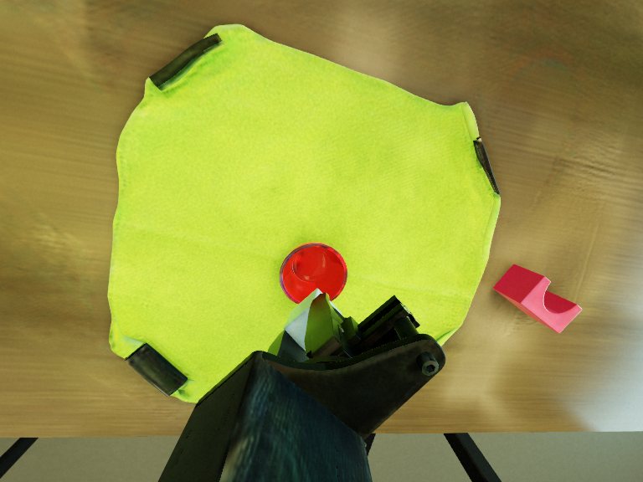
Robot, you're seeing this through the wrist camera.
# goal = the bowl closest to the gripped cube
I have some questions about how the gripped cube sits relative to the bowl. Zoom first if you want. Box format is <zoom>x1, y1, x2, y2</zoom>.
<zoom>230, 210, 390, 370</zoom>
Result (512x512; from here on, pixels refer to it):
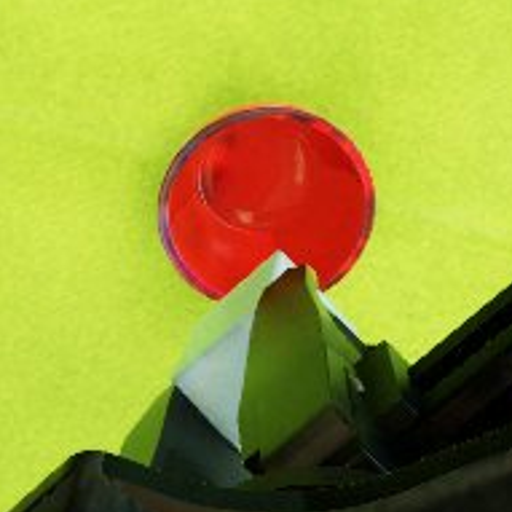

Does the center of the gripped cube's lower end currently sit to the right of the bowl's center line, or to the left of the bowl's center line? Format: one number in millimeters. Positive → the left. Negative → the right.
4.0

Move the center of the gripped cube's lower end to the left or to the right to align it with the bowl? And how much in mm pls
4.0 mm right

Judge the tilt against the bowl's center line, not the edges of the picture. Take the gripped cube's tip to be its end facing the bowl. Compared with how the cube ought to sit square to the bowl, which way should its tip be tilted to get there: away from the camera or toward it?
Toward it

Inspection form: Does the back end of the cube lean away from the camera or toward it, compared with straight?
The back end leans 9.0° toward the camera.

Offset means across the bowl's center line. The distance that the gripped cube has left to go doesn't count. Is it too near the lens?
No

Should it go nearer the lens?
Yes
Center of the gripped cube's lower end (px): (275, 326)
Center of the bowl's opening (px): (268, 213)
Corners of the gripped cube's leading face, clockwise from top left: (192, 323), (280, 246), (359, 330), (270, 404)
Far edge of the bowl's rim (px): (288, 299)
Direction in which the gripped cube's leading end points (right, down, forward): [0.06, -0.15, 0.99]
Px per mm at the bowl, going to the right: 4.7
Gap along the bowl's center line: 15.9 mm
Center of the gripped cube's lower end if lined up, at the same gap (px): (277, 246)
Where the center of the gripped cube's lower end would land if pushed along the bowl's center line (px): (267, 287)
